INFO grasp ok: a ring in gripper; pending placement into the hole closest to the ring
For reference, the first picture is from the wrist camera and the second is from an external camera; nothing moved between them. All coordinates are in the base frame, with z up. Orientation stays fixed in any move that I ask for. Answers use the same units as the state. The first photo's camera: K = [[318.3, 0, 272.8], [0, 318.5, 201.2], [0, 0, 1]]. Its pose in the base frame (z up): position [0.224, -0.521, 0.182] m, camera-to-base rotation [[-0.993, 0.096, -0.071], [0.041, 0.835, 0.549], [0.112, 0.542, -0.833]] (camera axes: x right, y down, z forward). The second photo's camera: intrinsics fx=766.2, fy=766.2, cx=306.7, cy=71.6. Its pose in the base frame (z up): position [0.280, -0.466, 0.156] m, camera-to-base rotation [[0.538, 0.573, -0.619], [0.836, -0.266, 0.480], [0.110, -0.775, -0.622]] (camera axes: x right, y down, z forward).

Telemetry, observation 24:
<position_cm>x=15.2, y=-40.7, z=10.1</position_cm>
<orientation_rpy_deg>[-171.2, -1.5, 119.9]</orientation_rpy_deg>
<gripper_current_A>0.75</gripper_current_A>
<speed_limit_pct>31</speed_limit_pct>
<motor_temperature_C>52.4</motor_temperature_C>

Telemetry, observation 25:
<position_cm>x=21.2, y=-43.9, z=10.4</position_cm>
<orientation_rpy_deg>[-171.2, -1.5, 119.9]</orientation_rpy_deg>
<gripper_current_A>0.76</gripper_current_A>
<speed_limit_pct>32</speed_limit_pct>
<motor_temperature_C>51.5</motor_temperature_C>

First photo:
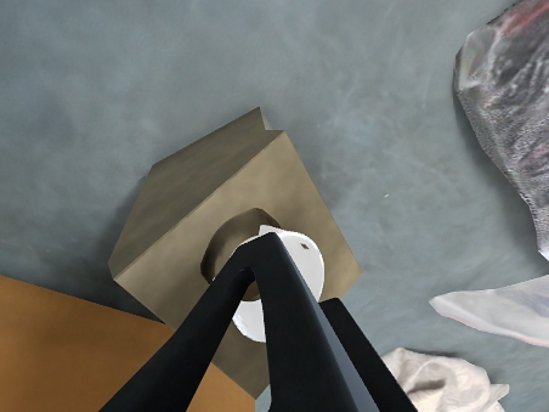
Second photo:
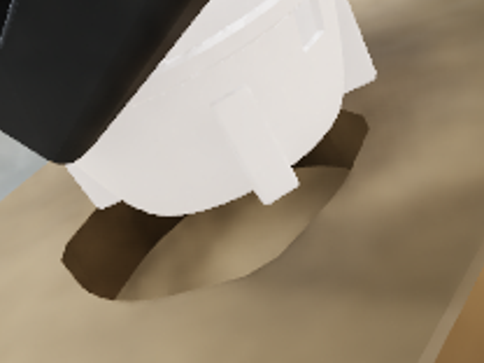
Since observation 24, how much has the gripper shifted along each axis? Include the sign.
x=6.0, y=-3.2, z=0.3
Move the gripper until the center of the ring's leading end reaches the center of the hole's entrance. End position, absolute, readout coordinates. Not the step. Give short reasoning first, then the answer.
Now at x=21.2, y=-43.9, z=10.4
Move by x=0.3, y=-0.4, z=-0.4
x: 21.2 + 0.3 = 21.5
y: -43.9 - 0.4 = -44.3
z: 10.4 - 0.4 = 10.0
Answer: x=21.5, y=-44.3, z=10.0
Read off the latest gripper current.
0.76 A
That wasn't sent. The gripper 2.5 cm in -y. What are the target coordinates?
x=21.2, y=-46.4, z=10.4
